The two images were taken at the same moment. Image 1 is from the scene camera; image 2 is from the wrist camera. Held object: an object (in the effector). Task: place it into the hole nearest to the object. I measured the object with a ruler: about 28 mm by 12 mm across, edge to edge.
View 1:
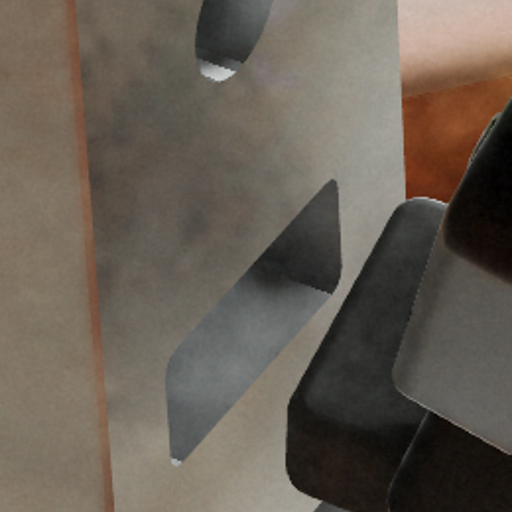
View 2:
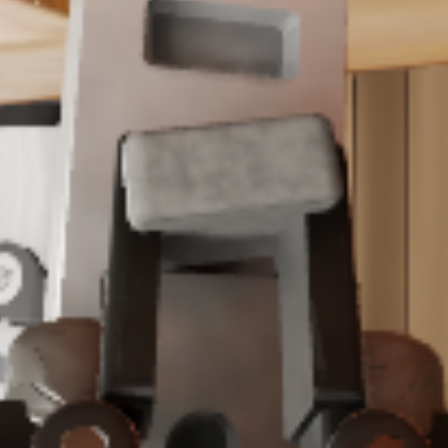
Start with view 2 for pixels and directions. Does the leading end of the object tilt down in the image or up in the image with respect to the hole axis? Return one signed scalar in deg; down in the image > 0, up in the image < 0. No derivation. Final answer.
+8

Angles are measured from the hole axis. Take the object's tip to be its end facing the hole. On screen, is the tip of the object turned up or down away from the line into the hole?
down

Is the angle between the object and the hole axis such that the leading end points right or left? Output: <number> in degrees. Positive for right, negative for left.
+7

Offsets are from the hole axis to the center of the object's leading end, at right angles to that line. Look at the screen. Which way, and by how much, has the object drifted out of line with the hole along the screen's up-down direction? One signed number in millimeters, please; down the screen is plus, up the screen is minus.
-0.8 mm

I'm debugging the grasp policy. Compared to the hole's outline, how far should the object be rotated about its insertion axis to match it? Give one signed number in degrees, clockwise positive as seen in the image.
9°

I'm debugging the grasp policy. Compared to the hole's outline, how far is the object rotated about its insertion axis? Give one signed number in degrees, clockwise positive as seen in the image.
-9°

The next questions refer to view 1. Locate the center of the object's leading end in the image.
(339, 335)

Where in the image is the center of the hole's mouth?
(255, 321)

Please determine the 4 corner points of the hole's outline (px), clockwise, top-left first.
(337, 170), (342, 282), (171, 474), (163, 362)

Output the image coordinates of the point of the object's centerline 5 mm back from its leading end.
(391, 354)

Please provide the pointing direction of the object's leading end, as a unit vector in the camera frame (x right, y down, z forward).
[-0.88, -0.33, 0.33]

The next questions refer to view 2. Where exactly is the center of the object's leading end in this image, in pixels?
(207, 229)

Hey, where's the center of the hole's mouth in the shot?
(213, 235)

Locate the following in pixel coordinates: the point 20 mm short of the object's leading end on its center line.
(219, 202)

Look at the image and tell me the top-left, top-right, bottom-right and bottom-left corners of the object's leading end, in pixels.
(123, 204), (280, 186), (291, 254), (131, 274)

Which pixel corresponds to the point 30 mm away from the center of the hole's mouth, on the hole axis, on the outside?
(259, 226)

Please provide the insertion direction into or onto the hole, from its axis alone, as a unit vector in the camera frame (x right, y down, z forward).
[-0.22, 0.19, 0.96]

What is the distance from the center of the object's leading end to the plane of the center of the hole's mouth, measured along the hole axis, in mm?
7.1

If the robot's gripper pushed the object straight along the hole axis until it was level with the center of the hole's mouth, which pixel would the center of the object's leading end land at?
(198, 231)

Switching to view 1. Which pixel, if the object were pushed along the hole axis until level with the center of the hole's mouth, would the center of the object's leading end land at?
(271, 309)

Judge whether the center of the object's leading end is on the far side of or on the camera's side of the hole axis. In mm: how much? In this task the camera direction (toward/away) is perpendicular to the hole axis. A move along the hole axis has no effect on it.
2.3 mm to the far side

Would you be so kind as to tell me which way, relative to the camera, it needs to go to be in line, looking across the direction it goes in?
Toward the camera
